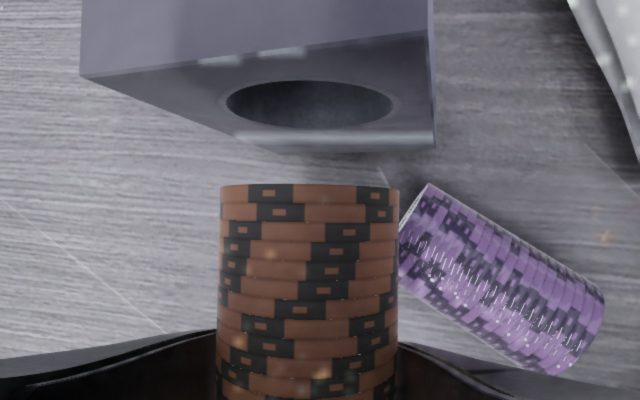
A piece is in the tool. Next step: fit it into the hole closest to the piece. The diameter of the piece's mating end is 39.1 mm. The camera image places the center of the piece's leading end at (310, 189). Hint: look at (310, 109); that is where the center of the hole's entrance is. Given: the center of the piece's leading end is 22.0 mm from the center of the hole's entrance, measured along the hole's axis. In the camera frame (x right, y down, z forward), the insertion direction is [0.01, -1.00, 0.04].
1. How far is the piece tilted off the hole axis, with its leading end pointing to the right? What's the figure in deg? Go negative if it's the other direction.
0
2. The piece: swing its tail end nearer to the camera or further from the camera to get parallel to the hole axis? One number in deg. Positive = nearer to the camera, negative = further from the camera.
1
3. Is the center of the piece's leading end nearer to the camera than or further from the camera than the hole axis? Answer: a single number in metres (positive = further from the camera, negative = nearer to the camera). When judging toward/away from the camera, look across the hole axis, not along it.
-0.0136
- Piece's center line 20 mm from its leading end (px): (308, 279)
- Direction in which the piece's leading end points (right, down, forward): [0.02, -1.00, 0.03]
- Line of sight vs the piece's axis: 87°
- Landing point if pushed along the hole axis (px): (311, 92)
